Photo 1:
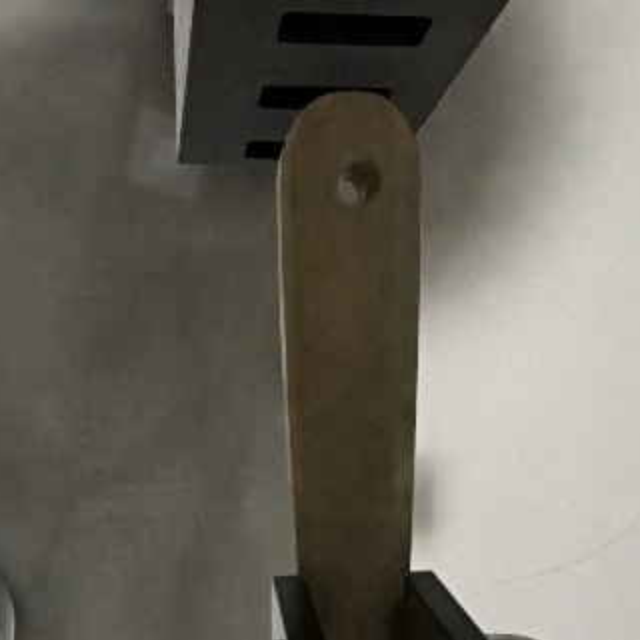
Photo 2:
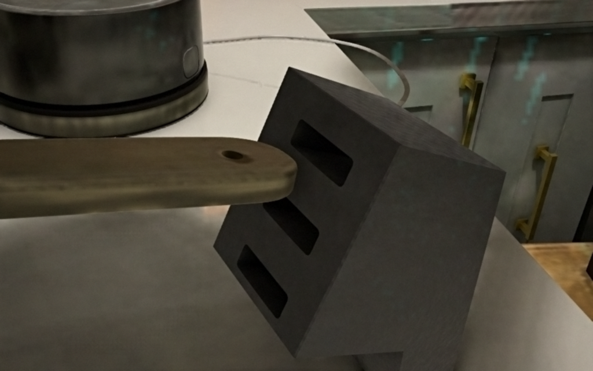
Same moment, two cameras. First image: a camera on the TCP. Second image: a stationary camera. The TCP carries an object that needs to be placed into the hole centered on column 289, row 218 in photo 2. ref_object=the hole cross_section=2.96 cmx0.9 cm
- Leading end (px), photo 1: (347, 96)
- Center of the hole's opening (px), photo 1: (324, 98)
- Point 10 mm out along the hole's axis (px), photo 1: (326, 141)
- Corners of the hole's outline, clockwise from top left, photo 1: (263, 85), (395, 88), (382, 111), (256, 108)
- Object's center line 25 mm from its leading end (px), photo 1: (348, 223)
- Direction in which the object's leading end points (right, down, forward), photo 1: [-0.03, -0.99, -0.12]
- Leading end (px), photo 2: (286, 166)
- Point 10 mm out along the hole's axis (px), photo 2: (263, 215)
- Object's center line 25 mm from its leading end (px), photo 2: (208, 170)
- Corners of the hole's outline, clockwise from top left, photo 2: (272, 182), (320, 231), (308, 257), (261, 206)
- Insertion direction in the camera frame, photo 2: [0.77, 0.13, 0.63]
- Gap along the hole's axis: 0.95 cm
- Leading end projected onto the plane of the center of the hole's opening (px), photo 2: (311, 171)
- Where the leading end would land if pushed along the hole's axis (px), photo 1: (345, 51)
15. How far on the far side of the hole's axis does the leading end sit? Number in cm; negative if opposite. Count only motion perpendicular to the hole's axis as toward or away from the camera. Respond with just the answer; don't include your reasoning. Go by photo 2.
-0.71
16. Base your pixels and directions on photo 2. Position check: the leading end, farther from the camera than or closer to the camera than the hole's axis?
Closer
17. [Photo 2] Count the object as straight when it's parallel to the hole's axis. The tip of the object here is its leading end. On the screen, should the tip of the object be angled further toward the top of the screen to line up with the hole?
No
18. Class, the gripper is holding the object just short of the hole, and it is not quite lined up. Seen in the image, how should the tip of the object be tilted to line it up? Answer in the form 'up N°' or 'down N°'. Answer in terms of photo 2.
down 11°
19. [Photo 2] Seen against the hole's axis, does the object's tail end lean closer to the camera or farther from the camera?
Farther
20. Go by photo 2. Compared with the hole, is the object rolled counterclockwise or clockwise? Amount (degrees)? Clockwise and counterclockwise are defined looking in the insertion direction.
4° counterclockwise
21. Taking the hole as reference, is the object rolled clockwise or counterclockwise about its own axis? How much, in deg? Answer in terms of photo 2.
4° counterclockwise
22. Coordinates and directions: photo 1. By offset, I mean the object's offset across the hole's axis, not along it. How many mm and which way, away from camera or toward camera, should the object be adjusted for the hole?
16.0 mm away from the camera.
